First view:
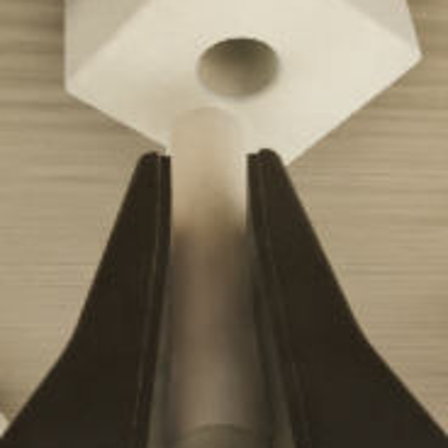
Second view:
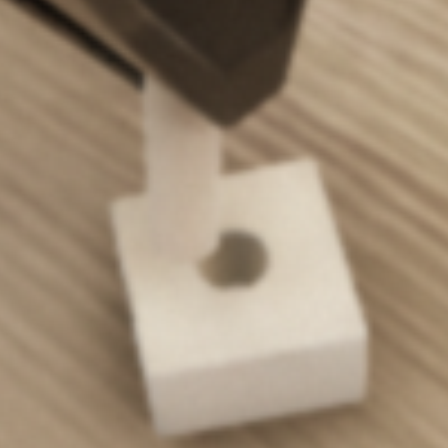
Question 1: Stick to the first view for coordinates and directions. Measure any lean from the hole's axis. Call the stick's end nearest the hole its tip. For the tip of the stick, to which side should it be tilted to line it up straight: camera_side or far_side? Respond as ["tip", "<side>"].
["tip", "camera_side"]
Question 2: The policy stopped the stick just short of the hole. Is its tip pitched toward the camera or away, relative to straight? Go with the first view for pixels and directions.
Its tip is pitched away from the camera.
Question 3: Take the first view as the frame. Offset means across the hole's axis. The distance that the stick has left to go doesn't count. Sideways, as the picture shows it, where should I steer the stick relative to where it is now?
Further right
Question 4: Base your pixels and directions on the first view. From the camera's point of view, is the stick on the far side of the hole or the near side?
The far side
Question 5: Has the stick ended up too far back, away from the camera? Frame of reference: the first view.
Yes
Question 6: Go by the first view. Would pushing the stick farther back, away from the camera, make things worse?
Yes
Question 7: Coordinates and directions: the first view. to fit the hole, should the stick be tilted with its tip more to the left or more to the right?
left
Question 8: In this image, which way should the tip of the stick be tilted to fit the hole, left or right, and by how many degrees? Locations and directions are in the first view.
Left, 2 degrees
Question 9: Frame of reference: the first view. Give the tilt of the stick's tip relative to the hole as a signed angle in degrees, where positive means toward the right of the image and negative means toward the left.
+2°
